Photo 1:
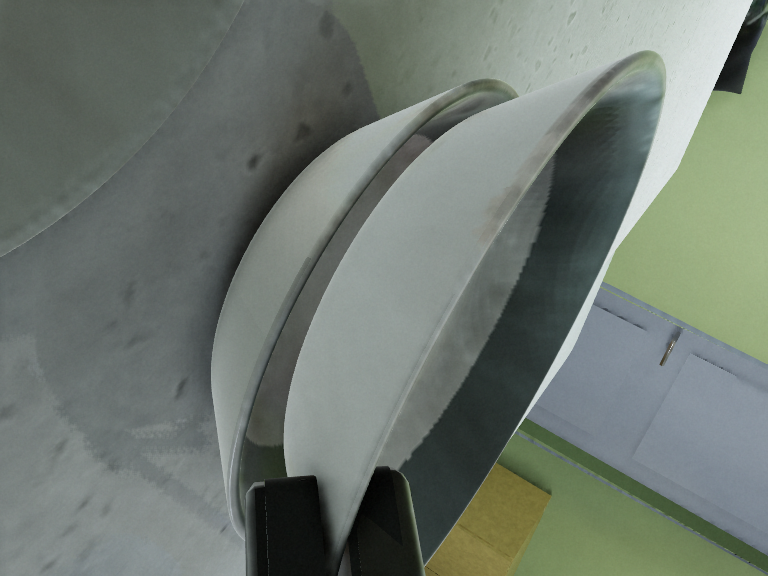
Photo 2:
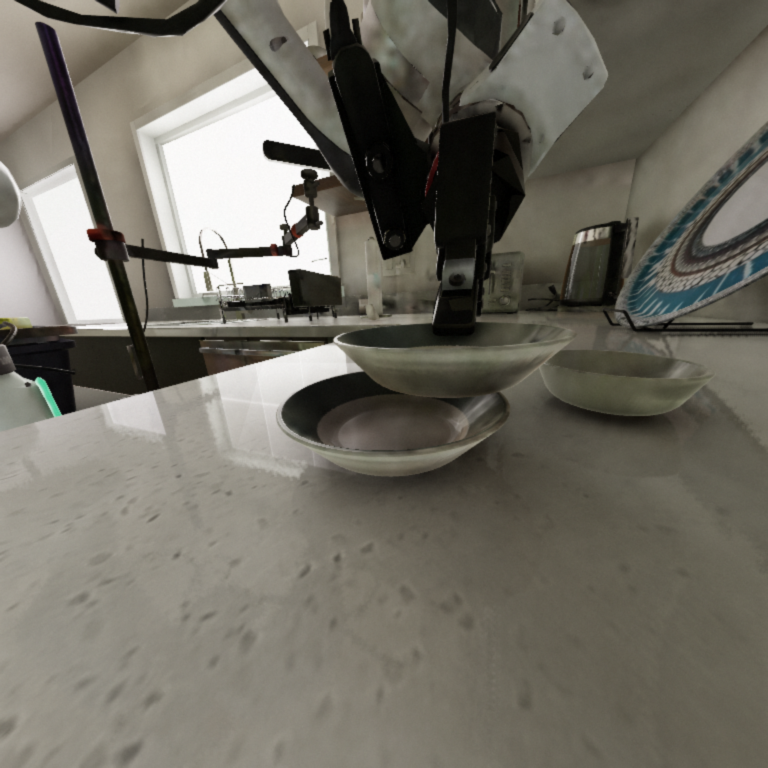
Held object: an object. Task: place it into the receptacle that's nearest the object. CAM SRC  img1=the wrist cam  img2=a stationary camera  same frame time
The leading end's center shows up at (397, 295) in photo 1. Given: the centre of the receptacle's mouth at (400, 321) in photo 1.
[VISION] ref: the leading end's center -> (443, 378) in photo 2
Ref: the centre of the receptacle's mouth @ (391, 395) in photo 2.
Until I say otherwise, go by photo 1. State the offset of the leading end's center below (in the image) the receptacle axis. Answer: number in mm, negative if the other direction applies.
-3.4
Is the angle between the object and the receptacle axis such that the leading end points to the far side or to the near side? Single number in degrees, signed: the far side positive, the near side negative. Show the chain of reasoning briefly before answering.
If it were straight, the object would be seen about 71° from end-on
It's seen about 72° from end-on
Its tail end leans 72 - 71 = 1° to the far side, so its leading end points to the near side
Answer: -1
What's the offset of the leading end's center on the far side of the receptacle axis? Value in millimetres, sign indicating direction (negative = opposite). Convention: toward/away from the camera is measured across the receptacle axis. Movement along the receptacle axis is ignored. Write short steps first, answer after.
Photo 1: leading end at (397, 295), receptacle at (400, 321)
Photo 2: leading end at (443, 378), receptacle at (391, 395)
Let g be the gap along the axis, d the offset away from photo 1's camera, and s the offset downward in photo 1
s ≈ -3.4 mm
In photo 1 it looks -2.3 mm out along the axis: 0.95 g + 0.3 d = -2.3
In photo 2 it looks 22.2 mm across the axis (right is positive): -0.92 d - 0.4 s = 22.2
Solving: g = 4.7 mm, d = -22.7 mm
Answer: -22.7
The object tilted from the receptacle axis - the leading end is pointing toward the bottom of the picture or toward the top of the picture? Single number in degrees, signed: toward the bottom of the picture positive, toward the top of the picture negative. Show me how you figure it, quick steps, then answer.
Leading end at (397, 295)
20 mm back along its center line: (514, 359)
If it were straight, that would be at (514, 359)
The difference has a component of 0.4 px toward the bottom of the picture
At about 7.04 px/mm, that's 0.4 / 7.04 = 0.1 mm
Its tail end leans asin(0.1 / 20) = 0° that way
Answer: 0
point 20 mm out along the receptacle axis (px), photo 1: (498, 375)
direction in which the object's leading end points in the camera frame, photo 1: [-0.83, -0.45, 0.34]
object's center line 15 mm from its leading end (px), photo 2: (443, 343)
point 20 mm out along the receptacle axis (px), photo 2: (390, 347)
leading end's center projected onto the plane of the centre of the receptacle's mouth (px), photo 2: (442, 388)
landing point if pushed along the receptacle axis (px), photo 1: (370, 281)
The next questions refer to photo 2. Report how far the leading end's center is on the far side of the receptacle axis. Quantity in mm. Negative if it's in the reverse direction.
+8.2
